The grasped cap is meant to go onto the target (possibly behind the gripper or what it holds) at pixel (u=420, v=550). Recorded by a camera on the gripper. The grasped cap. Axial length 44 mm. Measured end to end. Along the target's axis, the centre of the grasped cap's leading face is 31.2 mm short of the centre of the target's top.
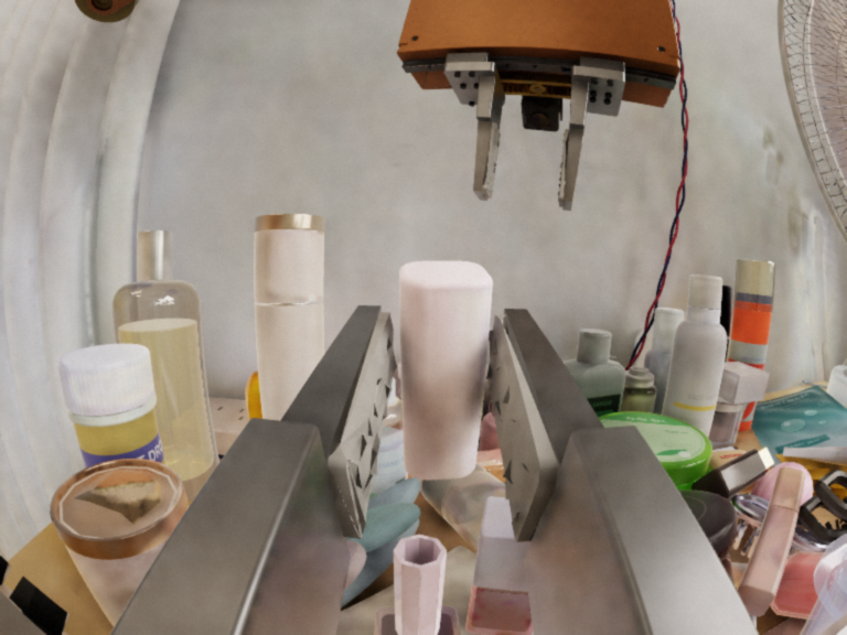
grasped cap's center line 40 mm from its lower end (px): (443, 288)

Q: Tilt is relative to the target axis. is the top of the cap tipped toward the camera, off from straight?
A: yes

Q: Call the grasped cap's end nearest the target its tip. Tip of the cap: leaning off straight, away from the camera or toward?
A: Away

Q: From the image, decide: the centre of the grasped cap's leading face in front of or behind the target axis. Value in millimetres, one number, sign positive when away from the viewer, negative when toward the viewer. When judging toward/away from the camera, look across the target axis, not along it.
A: 0
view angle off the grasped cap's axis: 47°
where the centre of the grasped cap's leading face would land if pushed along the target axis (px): (434, 551)
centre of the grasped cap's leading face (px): (438, 455)
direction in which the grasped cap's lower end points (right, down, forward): [0.00, 0.93, 0.37]
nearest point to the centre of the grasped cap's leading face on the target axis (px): (422, 454)
